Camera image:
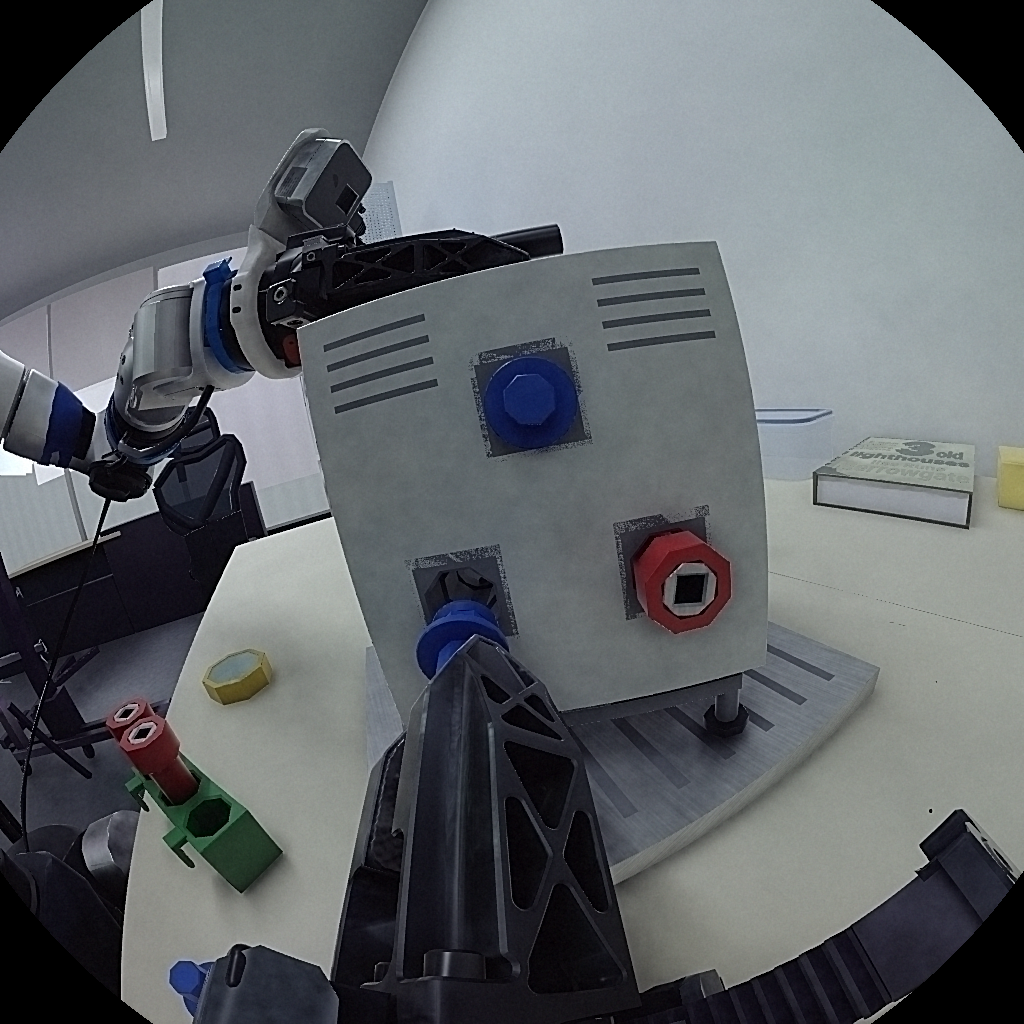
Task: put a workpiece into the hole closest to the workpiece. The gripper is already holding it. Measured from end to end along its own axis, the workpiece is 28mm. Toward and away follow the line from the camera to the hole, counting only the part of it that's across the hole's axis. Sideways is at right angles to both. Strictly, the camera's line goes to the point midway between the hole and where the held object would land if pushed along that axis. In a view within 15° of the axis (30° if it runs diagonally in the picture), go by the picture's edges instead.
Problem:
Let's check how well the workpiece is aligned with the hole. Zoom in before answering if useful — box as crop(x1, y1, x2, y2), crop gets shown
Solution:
crop(390, 540, 570, 720)
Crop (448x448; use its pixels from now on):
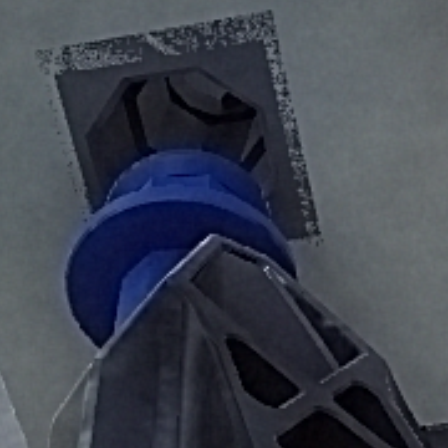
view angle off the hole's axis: 26°
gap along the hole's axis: 3.6 mm
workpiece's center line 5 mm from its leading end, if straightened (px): (180, 231)
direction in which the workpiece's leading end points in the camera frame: [-0.05, -0.31, 0.95]

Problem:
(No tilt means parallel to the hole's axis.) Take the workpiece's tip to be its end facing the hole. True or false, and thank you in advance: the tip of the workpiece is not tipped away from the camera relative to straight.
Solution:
True
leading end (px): (188, 210)
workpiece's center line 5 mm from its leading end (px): (186, 236)
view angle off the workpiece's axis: 33°

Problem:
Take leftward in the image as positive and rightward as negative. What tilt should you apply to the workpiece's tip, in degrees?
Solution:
-8°

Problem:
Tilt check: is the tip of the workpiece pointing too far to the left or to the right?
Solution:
left

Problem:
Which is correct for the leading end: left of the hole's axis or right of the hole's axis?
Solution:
right

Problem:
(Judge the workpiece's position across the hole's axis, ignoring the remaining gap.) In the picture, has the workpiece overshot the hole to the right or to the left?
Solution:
It has overshot to the right.

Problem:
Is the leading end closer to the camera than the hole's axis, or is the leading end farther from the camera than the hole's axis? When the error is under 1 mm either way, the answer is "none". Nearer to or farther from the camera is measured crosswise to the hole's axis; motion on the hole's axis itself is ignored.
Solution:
farther

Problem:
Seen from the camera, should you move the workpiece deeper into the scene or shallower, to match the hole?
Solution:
Shallower
